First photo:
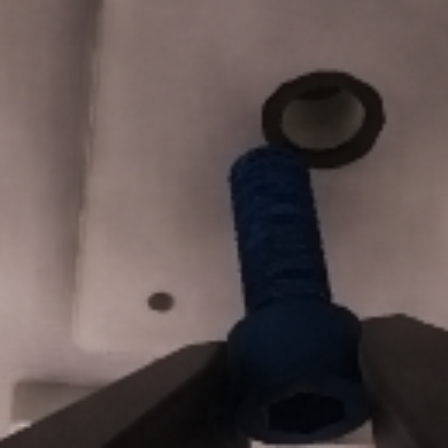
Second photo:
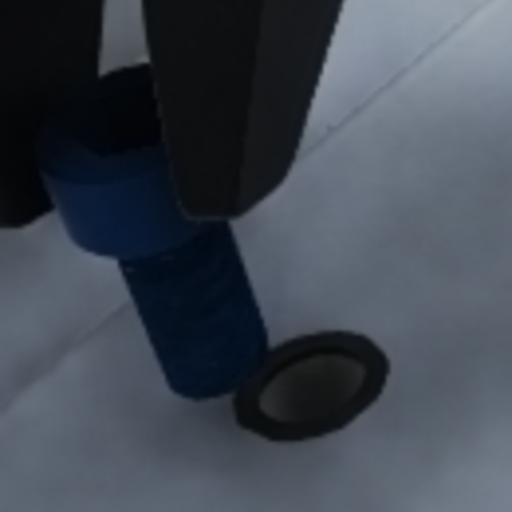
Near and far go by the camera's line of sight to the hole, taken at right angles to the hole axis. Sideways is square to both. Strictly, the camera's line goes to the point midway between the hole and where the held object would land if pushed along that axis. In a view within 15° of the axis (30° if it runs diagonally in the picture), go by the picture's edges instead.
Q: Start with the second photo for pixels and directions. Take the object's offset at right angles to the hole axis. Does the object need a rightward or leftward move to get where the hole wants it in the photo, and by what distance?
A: Rightward, 6.6 mm

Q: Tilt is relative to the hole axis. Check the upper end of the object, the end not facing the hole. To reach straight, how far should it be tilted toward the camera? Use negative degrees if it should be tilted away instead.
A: -10°

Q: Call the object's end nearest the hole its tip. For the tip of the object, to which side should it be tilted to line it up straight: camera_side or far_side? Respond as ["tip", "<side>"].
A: ["tip", "camera_side"]

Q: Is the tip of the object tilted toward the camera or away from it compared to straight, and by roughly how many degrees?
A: Away from the camera, 10°

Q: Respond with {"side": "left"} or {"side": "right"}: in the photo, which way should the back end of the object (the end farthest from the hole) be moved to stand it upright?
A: {"side": "right"}

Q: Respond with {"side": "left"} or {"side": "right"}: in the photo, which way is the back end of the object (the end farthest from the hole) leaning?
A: {"side": "left"}
